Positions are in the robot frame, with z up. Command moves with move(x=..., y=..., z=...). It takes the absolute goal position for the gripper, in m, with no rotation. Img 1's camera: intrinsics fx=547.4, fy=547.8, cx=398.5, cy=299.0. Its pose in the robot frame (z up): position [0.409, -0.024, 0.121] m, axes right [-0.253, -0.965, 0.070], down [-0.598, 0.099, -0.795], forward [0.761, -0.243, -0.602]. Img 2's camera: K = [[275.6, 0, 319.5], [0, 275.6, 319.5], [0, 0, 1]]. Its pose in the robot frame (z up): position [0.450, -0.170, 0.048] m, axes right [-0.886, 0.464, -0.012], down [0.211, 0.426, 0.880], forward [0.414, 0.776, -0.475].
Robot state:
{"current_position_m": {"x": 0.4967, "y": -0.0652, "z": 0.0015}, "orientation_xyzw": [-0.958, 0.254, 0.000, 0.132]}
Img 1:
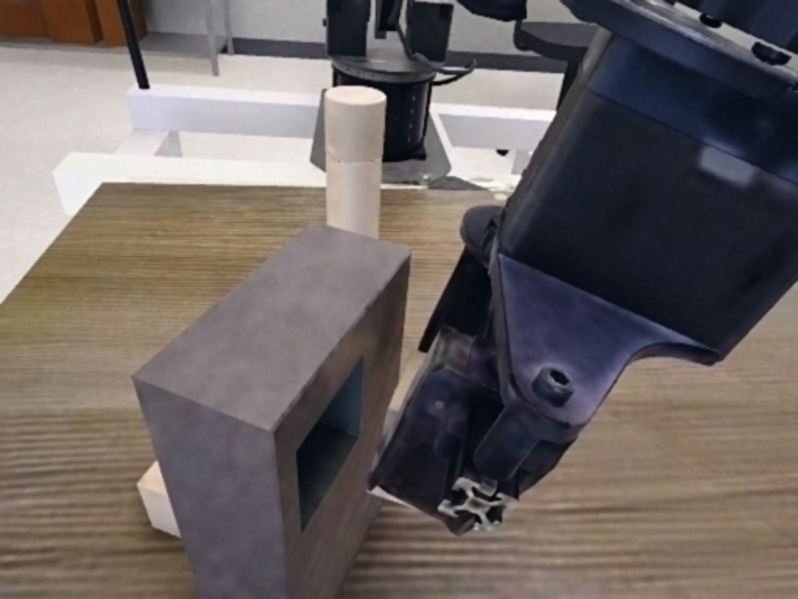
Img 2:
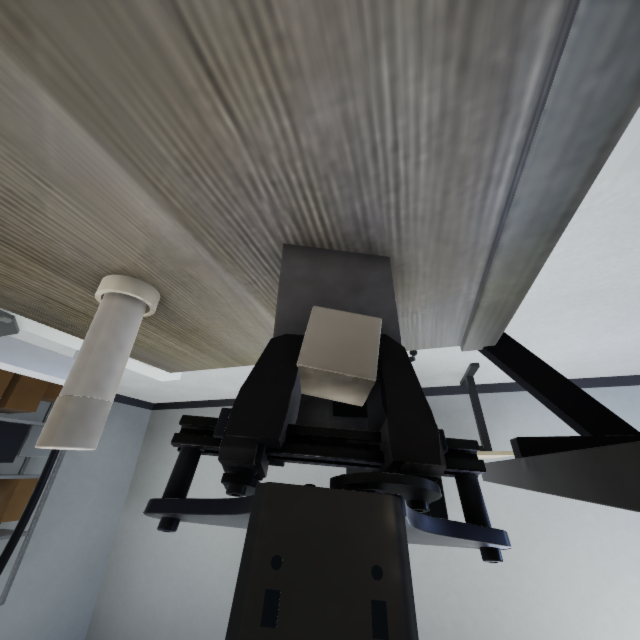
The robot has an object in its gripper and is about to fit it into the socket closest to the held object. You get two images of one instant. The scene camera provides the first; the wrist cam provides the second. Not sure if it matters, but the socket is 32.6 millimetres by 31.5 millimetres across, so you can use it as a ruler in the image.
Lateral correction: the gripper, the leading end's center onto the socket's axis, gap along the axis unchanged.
move(x=0.4835, y=-0.0553, z=0.0048)
